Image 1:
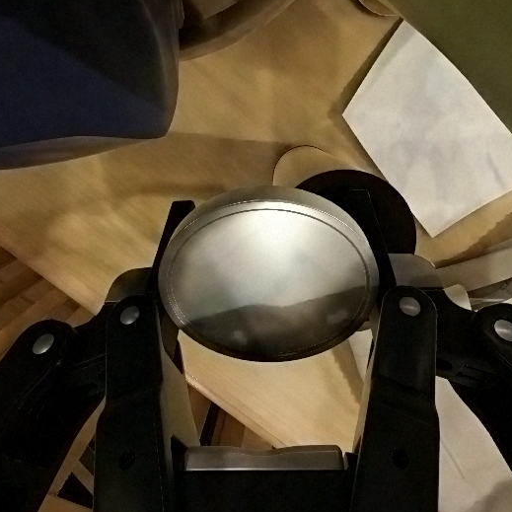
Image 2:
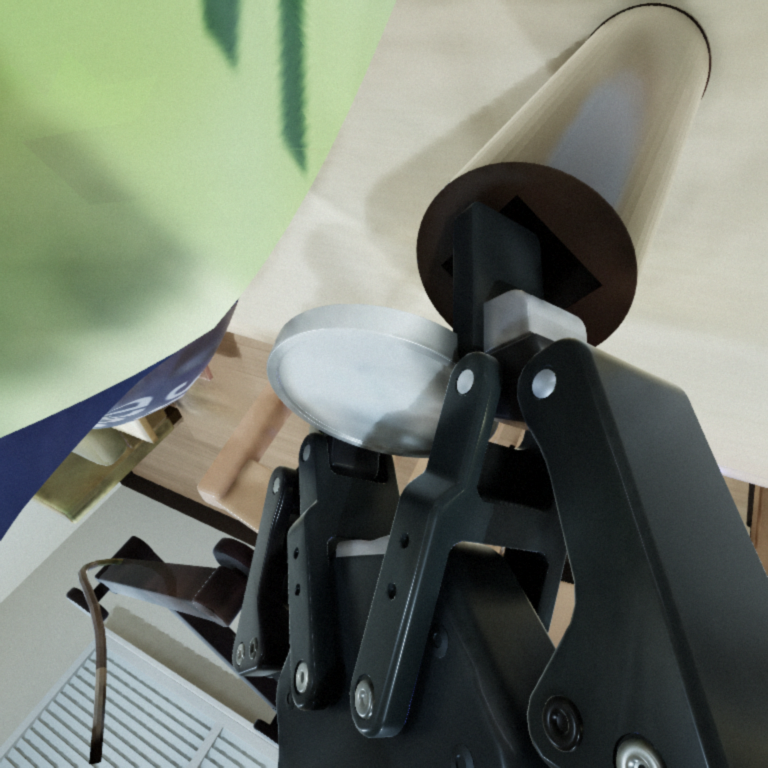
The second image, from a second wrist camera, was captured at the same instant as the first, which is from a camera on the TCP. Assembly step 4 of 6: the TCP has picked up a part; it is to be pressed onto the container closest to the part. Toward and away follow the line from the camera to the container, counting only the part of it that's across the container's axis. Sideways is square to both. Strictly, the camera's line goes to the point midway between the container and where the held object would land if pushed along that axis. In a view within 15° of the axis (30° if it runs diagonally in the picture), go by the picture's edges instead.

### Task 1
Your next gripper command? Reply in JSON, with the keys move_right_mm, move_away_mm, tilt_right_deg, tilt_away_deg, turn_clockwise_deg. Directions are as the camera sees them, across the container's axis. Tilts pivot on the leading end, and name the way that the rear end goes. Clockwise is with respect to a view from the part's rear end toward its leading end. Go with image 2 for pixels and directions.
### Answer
{"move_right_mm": 11.6, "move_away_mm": -23.8, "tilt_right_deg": -17, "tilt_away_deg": -7, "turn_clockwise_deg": 0}
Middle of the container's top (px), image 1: (342, 242)
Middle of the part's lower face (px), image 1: (268, 275)
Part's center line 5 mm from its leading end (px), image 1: (268, 288)
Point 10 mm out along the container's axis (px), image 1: (348, 252)
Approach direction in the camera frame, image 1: [0.02, -0.17, 0.98]
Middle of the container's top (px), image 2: (516, 274)
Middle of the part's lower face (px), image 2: (386, 380)
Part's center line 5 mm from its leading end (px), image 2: (381, 397)
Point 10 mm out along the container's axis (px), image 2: (502, 296)
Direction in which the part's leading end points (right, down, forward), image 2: [0.24, -0.83, 0.51]
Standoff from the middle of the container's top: 31.2 mm
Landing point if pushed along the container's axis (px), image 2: (438, 310)
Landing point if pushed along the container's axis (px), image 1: (270, 237)

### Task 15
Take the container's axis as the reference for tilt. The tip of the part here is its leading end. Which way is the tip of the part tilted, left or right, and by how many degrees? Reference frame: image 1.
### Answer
Right, 4 degrees
